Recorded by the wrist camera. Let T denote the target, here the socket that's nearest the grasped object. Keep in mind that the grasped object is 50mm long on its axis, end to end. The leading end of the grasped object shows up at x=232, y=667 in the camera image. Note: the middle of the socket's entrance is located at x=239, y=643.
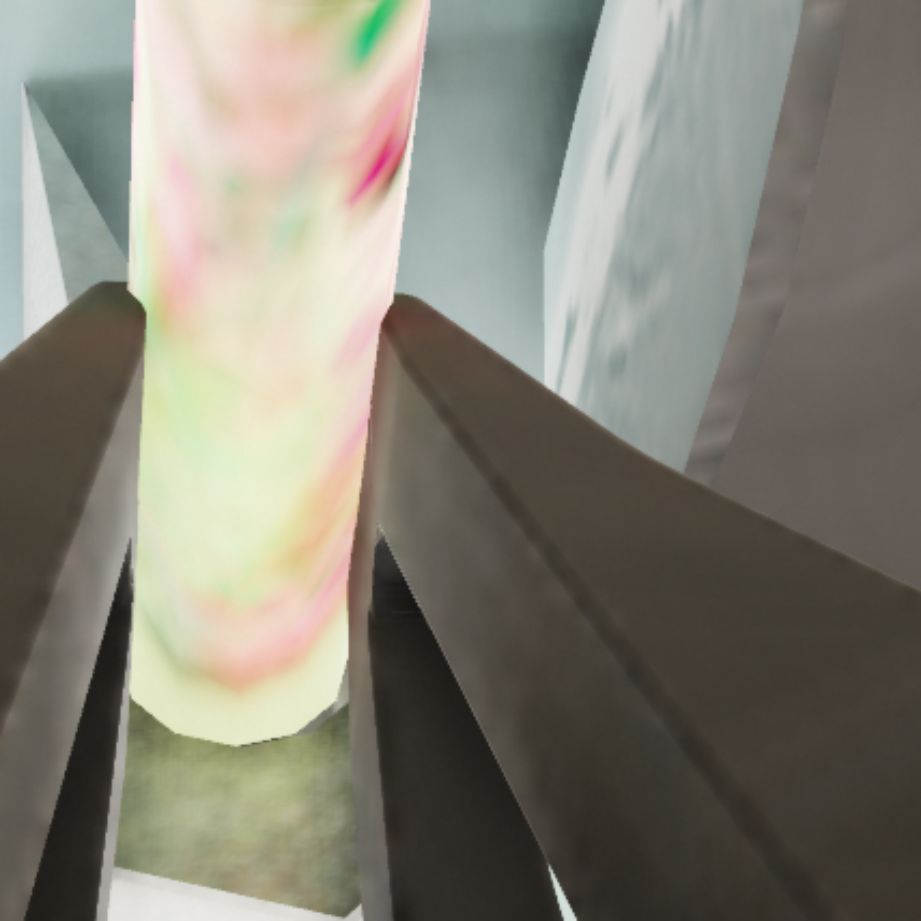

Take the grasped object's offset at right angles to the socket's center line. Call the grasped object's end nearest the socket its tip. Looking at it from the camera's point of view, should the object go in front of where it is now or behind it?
behind

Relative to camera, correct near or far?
Far

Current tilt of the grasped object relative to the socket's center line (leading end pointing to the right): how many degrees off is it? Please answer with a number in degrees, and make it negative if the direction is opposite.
0

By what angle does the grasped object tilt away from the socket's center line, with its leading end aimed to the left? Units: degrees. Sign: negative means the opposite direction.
0
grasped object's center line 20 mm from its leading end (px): x=252, y=416
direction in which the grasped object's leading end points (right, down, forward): [-0.10, 0.82, 0.57]
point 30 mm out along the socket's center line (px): x=273, y=254
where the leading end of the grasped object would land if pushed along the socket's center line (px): x=231, y=679
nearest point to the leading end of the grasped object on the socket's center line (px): x=240, y=631
